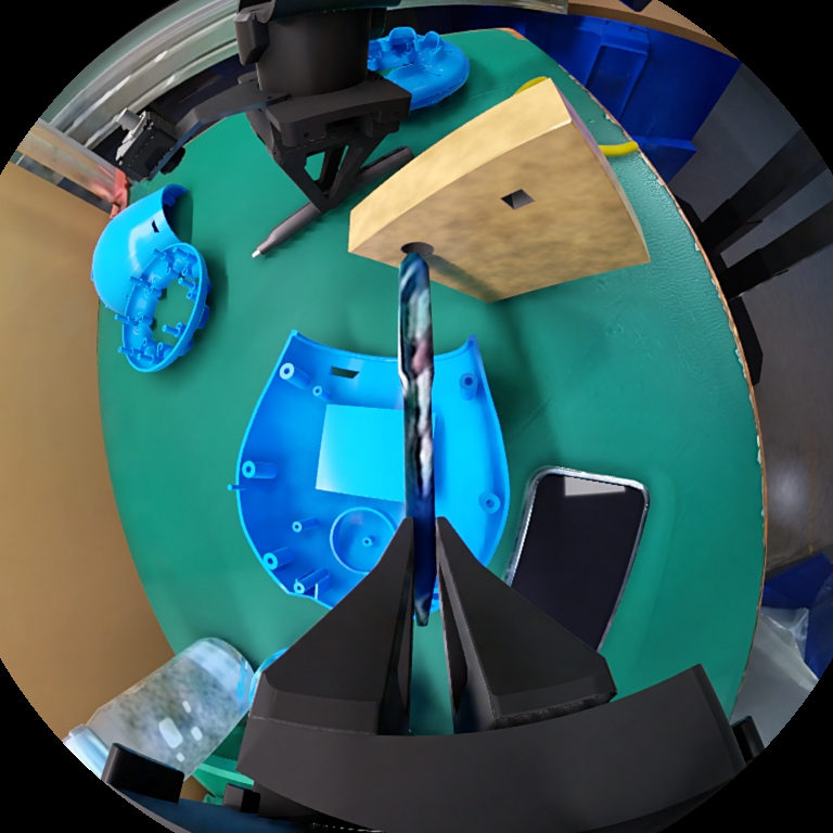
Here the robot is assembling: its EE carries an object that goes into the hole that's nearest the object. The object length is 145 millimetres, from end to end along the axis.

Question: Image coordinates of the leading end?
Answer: (413, 255)
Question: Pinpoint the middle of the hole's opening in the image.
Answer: (417, 249)
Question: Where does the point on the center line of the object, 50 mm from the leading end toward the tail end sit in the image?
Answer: (416, 371)
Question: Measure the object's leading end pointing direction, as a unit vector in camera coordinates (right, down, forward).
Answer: [-0.02, -0.99, 0.13]
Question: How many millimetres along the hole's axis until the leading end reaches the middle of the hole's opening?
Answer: 3.2 mm
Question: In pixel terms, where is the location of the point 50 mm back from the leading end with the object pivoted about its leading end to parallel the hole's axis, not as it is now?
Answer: (417, 374)
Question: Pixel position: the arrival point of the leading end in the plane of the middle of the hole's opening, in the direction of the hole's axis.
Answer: (413, 248)
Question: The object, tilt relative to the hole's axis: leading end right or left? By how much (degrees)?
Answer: right, 0.1°
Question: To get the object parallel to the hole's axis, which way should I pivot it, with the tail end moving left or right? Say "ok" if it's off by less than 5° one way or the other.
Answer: ok
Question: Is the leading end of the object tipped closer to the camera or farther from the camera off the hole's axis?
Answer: farther
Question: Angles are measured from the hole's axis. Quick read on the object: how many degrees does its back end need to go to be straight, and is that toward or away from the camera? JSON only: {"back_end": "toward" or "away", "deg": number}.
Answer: {"back_end": "away", "deg": 5.5}
